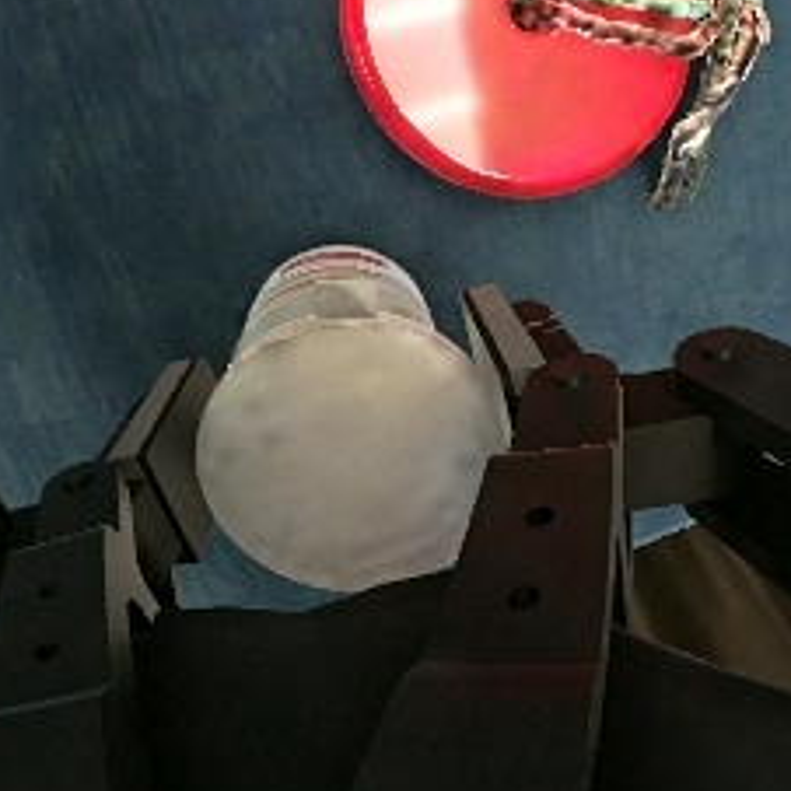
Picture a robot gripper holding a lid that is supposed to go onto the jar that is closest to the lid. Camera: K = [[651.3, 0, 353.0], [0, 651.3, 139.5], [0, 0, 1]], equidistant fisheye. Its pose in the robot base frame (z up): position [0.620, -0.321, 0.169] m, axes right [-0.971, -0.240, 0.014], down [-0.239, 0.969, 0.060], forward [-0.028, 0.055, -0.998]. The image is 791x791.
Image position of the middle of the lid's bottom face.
[353, 447]

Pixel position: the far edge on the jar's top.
[339, 491]

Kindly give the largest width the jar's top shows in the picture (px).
228

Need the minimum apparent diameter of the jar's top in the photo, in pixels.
199

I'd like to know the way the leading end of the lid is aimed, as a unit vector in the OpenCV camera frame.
[0.04, 0.00, 1.00]

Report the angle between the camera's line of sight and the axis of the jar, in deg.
26

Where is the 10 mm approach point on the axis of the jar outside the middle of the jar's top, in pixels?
[338, 419]

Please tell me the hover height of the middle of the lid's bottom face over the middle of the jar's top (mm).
23.9

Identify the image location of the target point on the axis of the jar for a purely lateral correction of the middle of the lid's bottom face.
[337, 455]

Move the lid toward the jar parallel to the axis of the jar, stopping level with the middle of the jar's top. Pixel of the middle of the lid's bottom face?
[352, 390]

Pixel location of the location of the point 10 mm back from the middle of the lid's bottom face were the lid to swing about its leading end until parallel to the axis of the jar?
[354, 477]

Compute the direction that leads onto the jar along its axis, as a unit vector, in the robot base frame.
[0.00, 0.00, -1.00]

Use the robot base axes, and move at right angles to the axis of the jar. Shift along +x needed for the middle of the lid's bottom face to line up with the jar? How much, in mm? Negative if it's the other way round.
2.3

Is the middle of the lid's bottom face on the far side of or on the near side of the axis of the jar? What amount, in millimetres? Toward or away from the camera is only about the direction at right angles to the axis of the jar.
1.7 mm to the near side

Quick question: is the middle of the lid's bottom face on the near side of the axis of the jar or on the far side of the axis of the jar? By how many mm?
1.7 mm to the near side

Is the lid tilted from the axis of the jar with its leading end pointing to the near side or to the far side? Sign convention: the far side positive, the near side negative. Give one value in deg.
4

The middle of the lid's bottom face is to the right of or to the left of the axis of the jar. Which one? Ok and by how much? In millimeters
2.8 mm right

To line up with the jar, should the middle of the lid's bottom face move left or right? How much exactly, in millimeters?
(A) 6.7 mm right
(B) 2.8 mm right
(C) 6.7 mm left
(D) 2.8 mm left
D

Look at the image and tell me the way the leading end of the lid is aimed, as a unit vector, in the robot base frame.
[-0.07, 0.05, -1.00]
